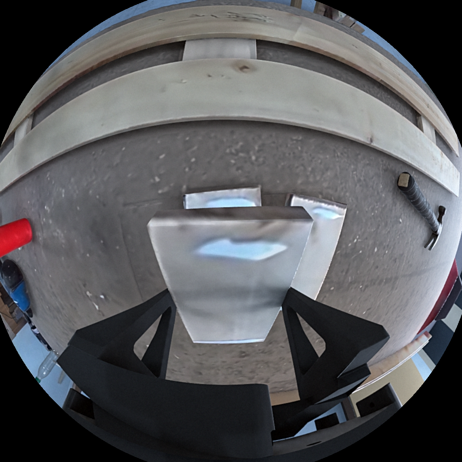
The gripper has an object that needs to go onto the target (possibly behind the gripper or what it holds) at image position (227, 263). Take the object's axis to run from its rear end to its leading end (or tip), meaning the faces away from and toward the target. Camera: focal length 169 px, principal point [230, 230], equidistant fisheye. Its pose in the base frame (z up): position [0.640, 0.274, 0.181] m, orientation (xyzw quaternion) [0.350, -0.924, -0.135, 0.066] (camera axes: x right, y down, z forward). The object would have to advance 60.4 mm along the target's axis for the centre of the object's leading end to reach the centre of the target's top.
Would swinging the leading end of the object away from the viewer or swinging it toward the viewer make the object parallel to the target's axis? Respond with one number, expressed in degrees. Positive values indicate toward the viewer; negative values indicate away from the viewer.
-17
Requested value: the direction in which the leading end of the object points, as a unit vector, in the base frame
[0.19, -0.22, -0.96]
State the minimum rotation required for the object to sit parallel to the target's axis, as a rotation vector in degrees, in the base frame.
[13, 11, 0]
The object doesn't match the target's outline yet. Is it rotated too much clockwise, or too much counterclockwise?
It's rotated too much clockwise.
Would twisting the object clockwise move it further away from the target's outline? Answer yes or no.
Yes
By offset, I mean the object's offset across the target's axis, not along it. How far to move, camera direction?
2.4 mm away from the camera.
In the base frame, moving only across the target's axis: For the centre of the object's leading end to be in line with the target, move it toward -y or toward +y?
+y
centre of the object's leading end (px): [228, 296]
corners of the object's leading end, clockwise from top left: [153, 206], [302, 206], [262, 330], [194, 331]
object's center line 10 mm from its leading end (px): [228, 307]
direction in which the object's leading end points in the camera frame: [-0.02, -0.56, 0.83]
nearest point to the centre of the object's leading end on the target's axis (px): [227, 298]
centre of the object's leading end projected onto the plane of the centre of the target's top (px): [227, 261]
